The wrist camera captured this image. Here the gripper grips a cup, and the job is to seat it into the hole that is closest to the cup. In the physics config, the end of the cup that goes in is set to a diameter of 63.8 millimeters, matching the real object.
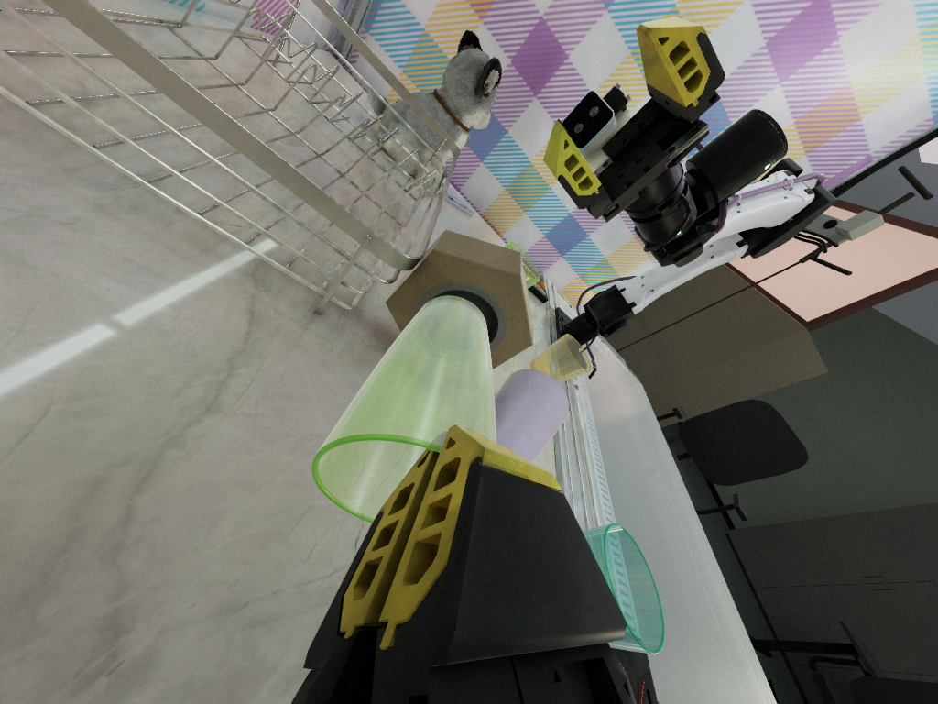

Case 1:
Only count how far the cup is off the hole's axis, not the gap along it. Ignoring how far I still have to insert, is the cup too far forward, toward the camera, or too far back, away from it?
It's too far forward.

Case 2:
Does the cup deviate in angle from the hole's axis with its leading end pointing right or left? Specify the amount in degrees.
1° left

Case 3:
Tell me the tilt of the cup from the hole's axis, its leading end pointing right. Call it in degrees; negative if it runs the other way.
-1

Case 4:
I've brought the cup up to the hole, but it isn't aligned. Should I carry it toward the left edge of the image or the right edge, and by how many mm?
The right edge, 6 mm

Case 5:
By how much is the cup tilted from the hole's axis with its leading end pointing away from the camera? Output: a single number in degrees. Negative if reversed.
+4

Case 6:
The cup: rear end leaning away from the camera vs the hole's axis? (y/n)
No
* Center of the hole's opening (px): [460, 324]
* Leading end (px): [452, 326]
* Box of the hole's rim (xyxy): [423, 290, 498, 352]
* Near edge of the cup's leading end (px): [460, 296]
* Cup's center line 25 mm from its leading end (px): [447, 344]
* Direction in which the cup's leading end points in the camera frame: [0.11, -0.61, 0.79]
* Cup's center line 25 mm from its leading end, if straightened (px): [446, 345]
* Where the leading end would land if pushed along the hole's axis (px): [454, 318]
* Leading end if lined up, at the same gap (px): [457, 332]
